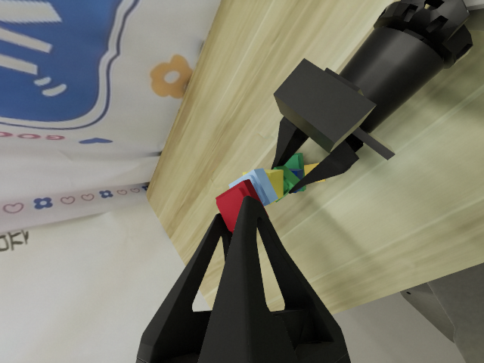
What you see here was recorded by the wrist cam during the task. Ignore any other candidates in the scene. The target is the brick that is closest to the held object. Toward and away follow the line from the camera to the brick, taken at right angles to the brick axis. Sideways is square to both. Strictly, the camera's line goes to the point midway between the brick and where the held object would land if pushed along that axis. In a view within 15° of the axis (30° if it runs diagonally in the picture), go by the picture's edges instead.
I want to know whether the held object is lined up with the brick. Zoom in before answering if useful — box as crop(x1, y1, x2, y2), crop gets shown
crop(220, 160, 320, 260)
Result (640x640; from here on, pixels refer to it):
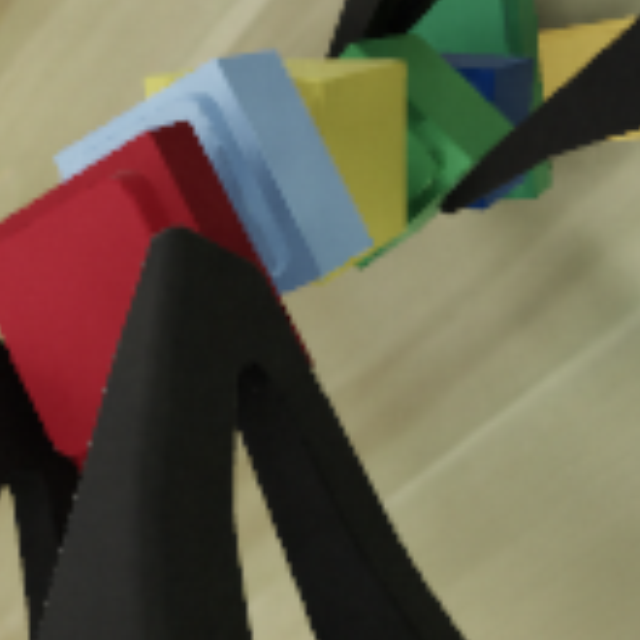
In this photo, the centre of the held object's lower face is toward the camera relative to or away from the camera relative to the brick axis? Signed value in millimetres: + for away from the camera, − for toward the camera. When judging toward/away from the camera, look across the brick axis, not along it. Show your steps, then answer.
Leading end at [154, 288], brick at [159, 219]
Gap along the axis ≈ 10.3 mm
Pushed straight on, it lands at [197, 268]
Its miss has a component of 16.2 px toward the camera
Scale that way ≈ 6.19 px/mm
Offset = 16.2 / 6.19 = 2.6 mm
So: -2.6
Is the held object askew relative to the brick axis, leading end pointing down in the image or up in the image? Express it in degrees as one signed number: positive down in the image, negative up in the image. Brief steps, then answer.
Leading end at [154, 288]
10 mm back along its center line: [108, 312]
If it were straight, that would be at [107, 311]
The difference has a component of 1.4 px down in the image
At about 8.76 px/mm, that's 1.4 / 8.76 = 0.2 mm
Its back end leans asin(0.2 / 10) = 1° that way, so its leading end points up in the image
So: -1
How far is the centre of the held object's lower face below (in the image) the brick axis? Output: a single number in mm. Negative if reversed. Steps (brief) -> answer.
Leading end at [154, 288], brick at [159, 219]
Gap along the axis ≈ 10.3 mm
Pushed straight on, it lands at [197, 268]
Its miss has a component of 59.9 px down in the image
Scale that way ≈ 7.56 px/mm
Offset = 59.9 / 7.56 = 7.9 mm
So: 7.9
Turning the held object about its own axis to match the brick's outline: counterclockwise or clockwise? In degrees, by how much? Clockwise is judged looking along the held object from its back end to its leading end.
clockwise, 1°
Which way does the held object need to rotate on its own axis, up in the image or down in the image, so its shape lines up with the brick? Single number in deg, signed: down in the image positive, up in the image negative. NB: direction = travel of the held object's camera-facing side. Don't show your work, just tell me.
1
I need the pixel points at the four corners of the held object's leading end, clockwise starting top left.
[16, 224], [191, 116], [319, 365], [121, 443]
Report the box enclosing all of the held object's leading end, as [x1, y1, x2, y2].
[16, 116, 319, 443]
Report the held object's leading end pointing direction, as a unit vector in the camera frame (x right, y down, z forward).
[0.54, -0.14, 0.83]
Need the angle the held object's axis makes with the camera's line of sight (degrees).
36°
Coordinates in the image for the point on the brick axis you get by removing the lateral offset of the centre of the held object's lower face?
[114, 236]
